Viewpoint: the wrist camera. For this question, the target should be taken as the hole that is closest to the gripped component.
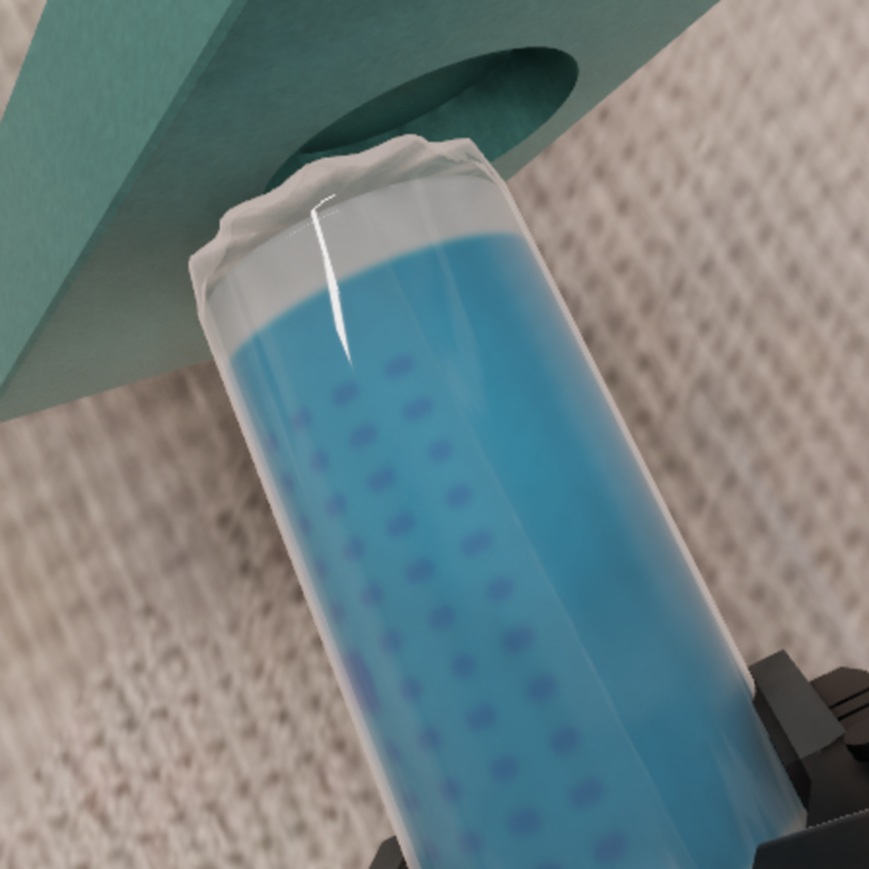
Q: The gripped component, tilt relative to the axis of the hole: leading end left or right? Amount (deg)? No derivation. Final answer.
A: right, 1 degree
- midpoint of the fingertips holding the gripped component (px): [621, 837]
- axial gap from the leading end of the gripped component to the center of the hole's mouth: 2.6 mm
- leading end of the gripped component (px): [340, 215]
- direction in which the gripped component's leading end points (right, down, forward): [-0.42, -0.87, 0.27]
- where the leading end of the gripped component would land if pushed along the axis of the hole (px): [333, 199]
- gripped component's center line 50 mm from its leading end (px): [487, 552]
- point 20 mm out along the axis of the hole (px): [486, 274]
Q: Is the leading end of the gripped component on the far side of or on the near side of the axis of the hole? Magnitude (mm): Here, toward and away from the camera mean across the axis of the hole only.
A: far side, 4.9 mm
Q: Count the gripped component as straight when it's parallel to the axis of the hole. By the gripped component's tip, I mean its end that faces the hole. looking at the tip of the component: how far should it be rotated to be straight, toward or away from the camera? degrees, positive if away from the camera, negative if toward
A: -5°
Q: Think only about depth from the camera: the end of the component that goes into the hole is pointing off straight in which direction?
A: Away from the camera
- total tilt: 5 degrees
